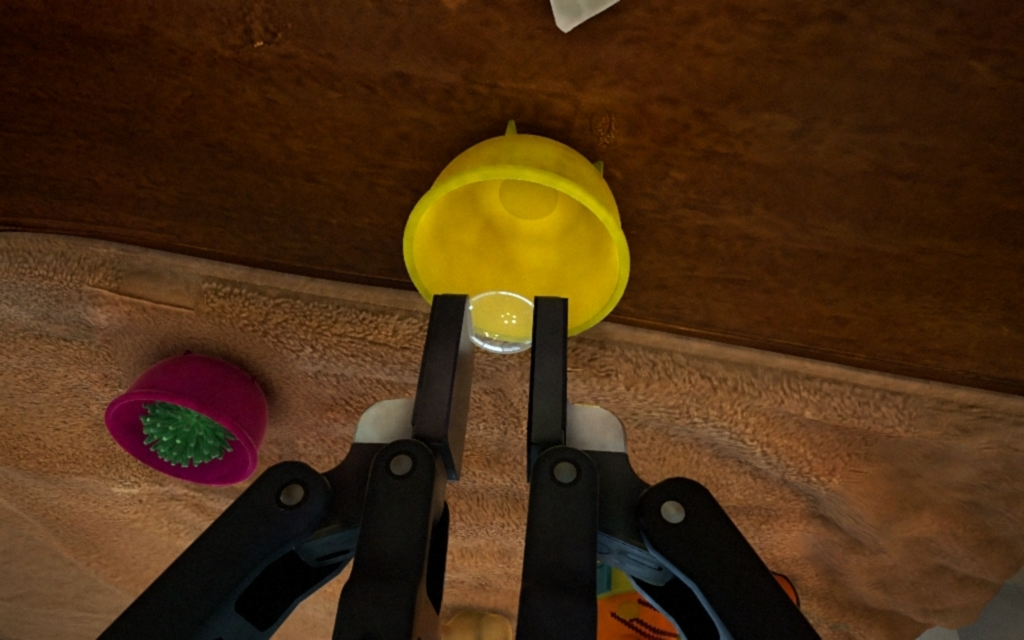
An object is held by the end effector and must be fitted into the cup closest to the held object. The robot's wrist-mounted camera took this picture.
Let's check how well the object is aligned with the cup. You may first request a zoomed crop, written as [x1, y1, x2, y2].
[300, 40, 680, 420]
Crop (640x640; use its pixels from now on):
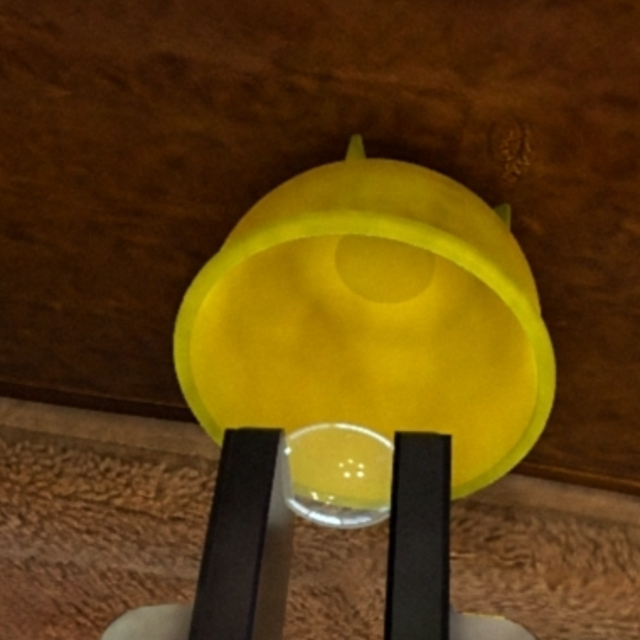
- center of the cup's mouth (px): [360, 384]
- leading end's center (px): [342, 460]
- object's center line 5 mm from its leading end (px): [339, 487]
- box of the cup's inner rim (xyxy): [189, 235, 537, 501]
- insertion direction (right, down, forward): [0.13, -0.72, 0.68]
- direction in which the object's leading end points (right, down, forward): [0.06, -0.77, 0.64]
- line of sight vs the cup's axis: 42°
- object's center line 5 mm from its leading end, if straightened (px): [336, 486]
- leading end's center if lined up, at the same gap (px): [340, 484]
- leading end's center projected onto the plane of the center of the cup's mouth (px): [362, 360]
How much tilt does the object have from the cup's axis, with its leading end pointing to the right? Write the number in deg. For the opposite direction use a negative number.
-4
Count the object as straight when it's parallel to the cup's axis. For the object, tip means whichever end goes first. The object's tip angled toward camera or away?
toward
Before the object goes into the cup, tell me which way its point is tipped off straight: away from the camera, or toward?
Toward
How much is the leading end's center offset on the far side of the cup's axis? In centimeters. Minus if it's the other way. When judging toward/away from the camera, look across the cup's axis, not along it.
-0.49
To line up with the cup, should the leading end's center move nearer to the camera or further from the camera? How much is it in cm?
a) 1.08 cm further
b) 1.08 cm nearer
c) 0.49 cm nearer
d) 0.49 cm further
d
